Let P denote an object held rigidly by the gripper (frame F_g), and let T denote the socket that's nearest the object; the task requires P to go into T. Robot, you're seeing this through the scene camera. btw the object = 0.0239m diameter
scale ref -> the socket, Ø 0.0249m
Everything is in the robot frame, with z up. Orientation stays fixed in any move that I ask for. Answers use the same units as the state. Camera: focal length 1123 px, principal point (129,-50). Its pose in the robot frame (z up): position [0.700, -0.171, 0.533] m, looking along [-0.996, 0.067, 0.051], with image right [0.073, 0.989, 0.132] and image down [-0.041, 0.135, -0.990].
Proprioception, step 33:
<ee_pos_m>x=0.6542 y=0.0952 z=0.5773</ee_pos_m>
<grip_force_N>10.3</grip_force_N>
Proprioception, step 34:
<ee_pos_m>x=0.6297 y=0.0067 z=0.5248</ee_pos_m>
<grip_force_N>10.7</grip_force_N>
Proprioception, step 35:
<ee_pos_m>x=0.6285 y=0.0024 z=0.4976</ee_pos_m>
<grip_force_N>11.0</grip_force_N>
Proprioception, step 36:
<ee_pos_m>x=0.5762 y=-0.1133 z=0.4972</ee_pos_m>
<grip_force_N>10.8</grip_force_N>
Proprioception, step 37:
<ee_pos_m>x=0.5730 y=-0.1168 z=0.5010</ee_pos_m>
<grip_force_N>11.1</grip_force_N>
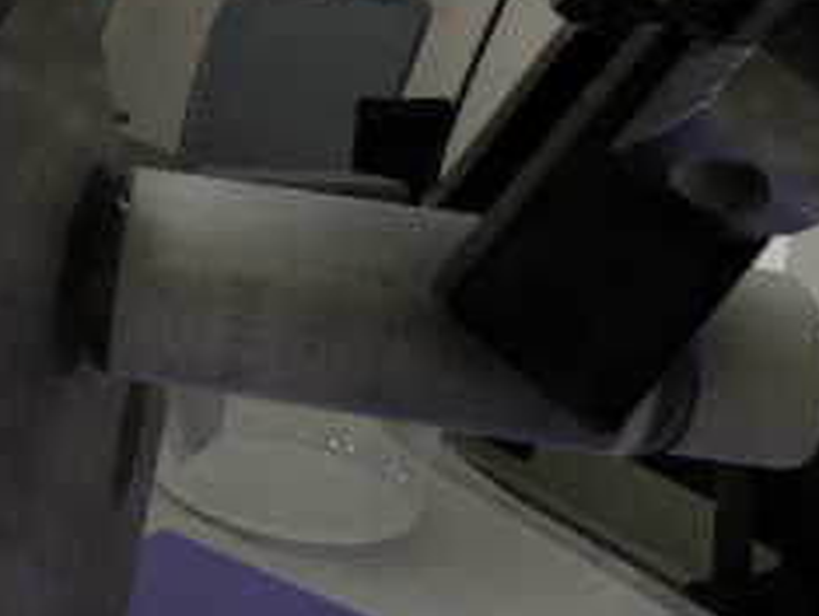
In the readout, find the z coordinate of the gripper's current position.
0.5010 m

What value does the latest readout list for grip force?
11.1 N

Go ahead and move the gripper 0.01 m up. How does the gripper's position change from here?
x=0.0000 y=0.0000 z=0.0100
